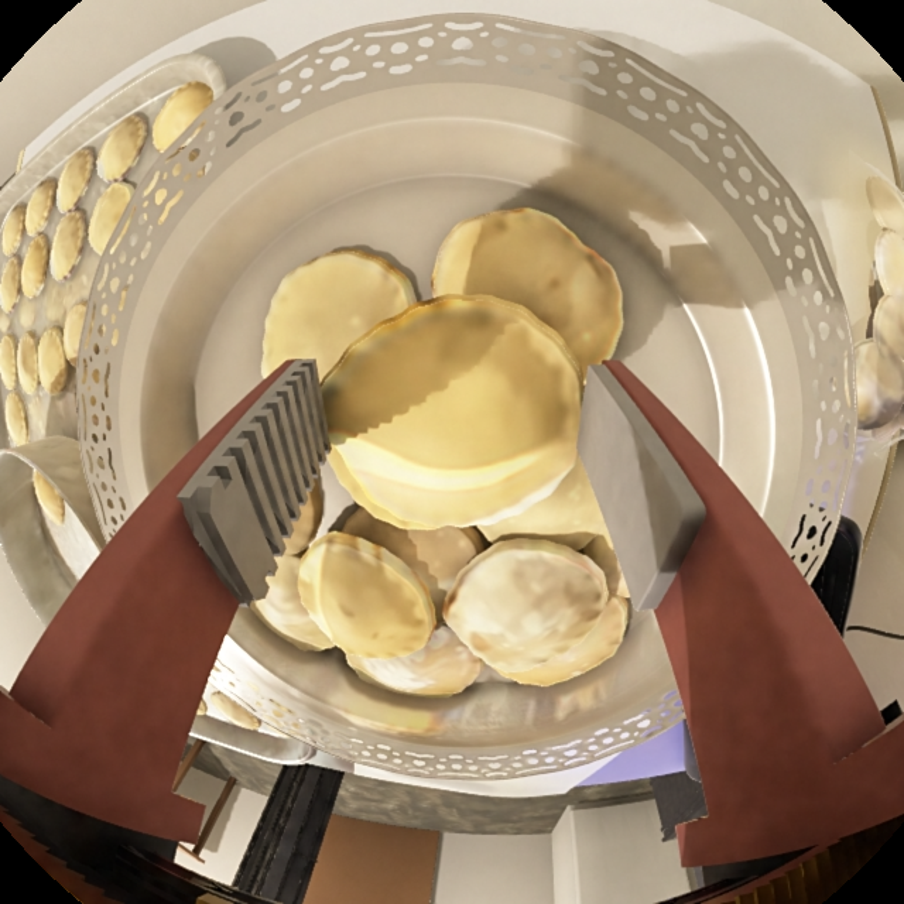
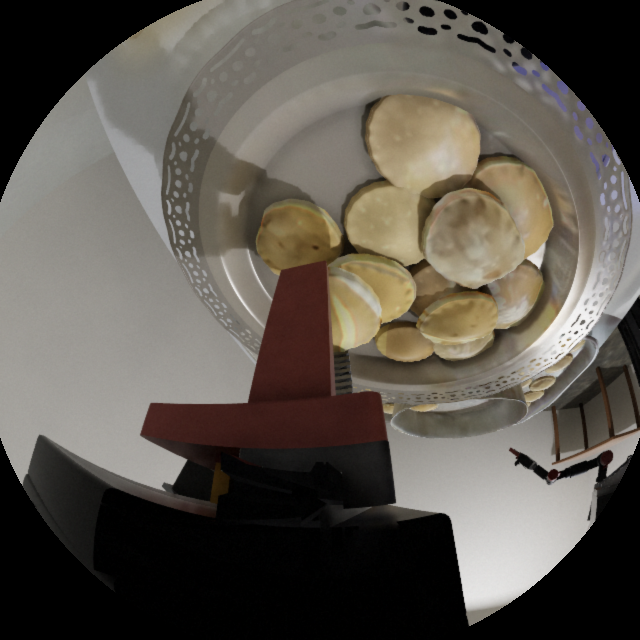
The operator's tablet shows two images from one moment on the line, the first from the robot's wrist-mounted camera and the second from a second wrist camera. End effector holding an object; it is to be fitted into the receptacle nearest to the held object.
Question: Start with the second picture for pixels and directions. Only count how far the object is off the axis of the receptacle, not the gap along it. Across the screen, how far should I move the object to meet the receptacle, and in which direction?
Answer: 23 mm to the right
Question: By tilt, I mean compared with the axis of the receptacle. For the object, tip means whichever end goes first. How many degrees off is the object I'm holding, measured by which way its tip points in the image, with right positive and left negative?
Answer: -4°
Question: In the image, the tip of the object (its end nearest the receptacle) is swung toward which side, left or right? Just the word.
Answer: left
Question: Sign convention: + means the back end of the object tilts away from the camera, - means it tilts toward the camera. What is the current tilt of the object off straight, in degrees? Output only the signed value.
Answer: -5
